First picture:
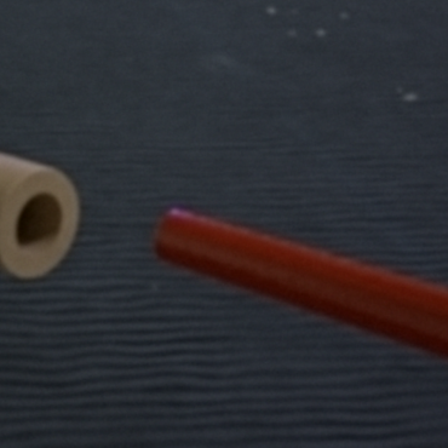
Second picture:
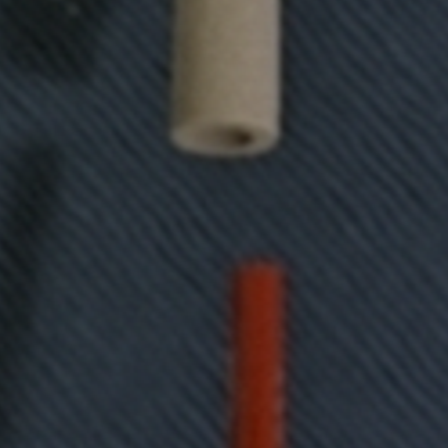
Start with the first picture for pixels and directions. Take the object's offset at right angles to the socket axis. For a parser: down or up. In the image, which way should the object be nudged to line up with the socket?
down

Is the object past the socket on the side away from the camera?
Yes

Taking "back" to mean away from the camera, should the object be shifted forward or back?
forward
